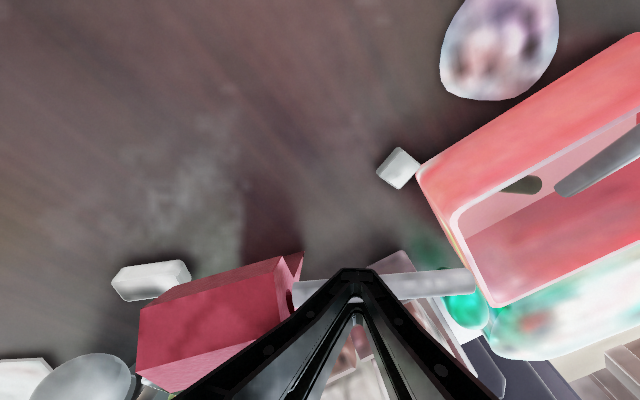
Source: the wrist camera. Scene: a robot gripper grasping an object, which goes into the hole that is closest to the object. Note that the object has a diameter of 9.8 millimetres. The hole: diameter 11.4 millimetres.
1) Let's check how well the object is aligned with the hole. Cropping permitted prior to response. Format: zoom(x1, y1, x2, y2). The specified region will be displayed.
zoom(240, 240, 340, 340)
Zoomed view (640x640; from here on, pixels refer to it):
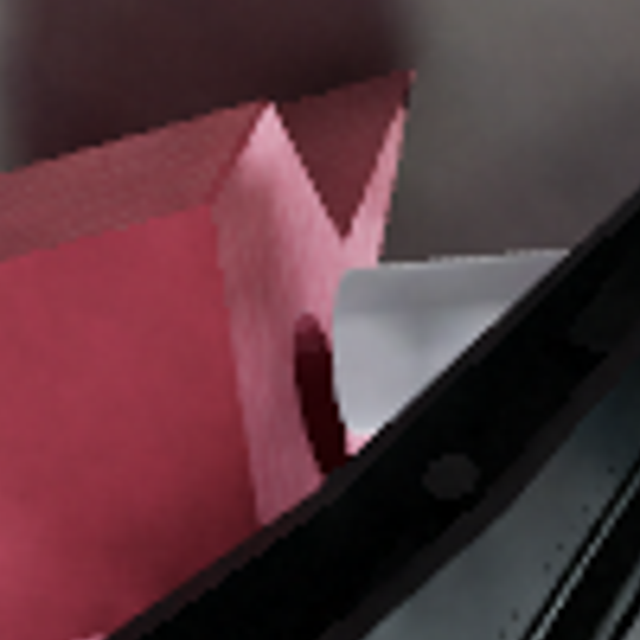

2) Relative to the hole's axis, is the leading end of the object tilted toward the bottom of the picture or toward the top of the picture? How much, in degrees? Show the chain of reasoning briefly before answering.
Leading end at (343, 350)
10 mm back along its center line: (500, 337)
If it were straight, that would be at (494, 308)
The difference has a component of 29.9 px toward the bottom of the picture
At about 16.79 px/mm, that's 29.9 / 16.79 = 1.8 mm
Its back end leans asin(1.8 / 10) = 10° that way, so its leading end points toward the top of the picture
Answer: 10° up

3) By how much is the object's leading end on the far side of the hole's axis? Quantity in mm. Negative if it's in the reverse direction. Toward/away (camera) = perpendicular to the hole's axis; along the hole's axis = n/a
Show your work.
Leading end at (343, 350), hole at (321, 399)
Gap along the axis ≈ 2.8 mm
Pushed straight in, it lands at (301, 362)
Its miss has a component of 13.3 px to the near side
Scale that way ≈ 4.04 px/mm
Offset = 13.3 / 4.04 = 3.3 mm
Answer: -3.3

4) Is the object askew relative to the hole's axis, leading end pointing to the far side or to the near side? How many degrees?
4° to the near side

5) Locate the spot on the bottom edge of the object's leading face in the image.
(346, 435)

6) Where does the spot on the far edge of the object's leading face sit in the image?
(355, 346)

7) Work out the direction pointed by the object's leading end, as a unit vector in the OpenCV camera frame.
[-1.00, 0.09, 0.03]

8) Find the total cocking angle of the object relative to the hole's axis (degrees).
11
